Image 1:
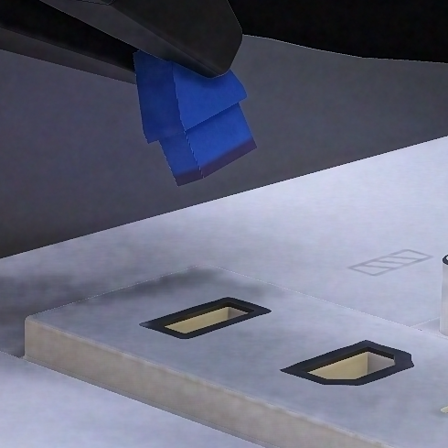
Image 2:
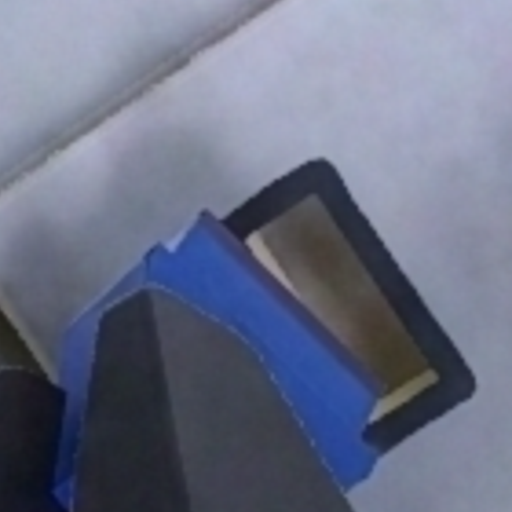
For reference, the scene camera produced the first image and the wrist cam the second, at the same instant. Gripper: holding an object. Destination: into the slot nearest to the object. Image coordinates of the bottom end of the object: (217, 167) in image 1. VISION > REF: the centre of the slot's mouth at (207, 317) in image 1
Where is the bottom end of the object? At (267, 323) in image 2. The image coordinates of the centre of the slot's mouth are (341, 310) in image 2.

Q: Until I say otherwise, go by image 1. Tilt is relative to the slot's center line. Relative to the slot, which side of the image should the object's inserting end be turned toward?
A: Left
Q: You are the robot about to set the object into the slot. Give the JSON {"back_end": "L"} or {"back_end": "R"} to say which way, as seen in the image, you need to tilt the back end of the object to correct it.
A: {"back_end": "R"}
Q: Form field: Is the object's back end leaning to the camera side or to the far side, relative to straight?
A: The back end leans 9° to the far side.
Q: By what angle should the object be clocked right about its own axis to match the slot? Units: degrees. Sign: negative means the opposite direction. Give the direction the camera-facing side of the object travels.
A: -10
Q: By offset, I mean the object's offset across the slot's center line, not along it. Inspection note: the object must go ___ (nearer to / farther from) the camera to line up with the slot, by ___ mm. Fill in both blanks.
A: Nearer to, 4.5 mm
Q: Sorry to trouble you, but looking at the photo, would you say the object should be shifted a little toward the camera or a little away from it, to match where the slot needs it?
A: toward
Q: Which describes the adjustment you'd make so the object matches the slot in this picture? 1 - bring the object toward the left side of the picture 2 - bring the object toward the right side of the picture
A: 1
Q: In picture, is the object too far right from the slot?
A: Yes
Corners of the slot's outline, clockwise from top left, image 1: (156, 324), (228, 301), (256, 310), (184, 333)
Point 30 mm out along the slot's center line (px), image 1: (208, 164)
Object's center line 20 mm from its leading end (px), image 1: (176, 68)
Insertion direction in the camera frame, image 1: [-0.02, 0.94, 0.33]
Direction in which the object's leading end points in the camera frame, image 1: [0.38, 0.91, 0.17]
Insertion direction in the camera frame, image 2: [0.13, -0.17, 0.98]
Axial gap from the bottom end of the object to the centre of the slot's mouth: 28.3 mm
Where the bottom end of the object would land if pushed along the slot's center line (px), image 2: (293, 279)
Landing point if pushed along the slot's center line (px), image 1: (216, 309)
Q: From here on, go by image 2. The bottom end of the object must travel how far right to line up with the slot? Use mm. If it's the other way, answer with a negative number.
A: 4.1
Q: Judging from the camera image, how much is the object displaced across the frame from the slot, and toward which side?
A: 4.1 mm toward the left
